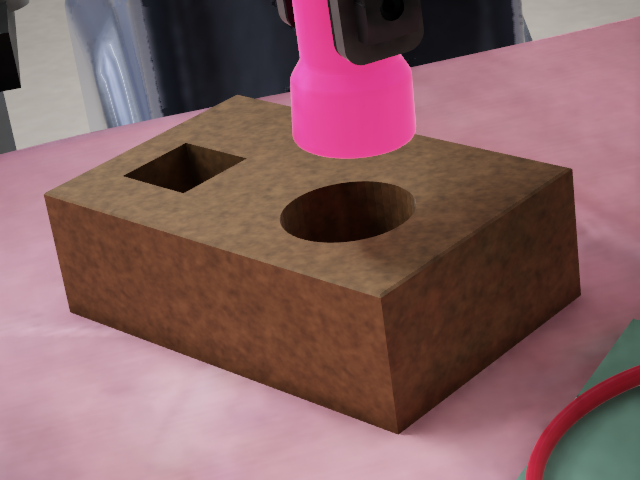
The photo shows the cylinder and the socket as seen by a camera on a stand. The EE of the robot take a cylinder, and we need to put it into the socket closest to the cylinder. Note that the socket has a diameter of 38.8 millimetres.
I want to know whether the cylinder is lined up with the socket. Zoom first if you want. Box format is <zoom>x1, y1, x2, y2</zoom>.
<zoom>220, 40, 540, 360</zoom>
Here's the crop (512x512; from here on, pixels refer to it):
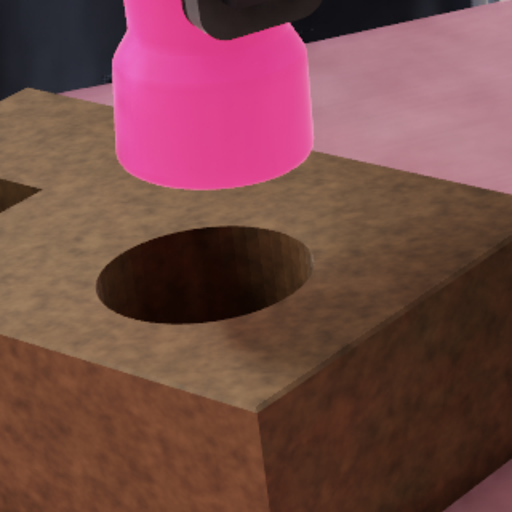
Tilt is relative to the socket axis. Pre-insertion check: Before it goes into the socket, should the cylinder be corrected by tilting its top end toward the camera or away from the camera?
Its top end should be tilted 2° toward the camera.
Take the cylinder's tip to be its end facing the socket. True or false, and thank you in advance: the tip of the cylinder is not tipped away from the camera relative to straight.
True
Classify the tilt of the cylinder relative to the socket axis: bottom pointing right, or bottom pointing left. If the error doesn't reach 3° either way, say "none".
Left
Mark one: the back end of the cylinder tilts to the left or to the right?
right
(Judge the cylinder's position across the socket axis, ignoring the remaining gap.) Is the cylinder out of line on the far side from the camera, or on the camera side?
On the camera side, 15 mm.
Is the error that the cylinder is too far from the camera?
No
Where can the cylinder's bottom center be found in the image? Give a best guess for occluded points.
(215, 157)
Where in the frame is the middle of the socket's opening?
(204, 273)
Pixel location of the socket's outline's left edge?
(95, 288)
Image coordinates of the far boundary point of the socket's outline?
(198, 228)
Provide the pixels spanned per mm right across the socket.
5.7
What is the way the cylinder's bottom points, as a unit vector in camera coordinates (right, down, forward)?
[0.07, 0.91, 0.41]
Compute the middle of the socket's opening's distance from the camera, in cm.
47.0 cm
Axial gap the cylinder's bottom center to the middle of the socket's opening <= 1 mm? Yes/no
No
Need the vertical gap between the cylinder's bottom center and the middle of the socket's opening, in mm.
28 mm
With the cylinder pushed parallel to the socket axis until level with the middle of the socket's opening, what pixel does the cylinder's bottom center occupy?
(235, 307)
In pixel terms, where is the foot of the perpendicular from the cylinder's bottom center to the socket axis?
(184, 127)
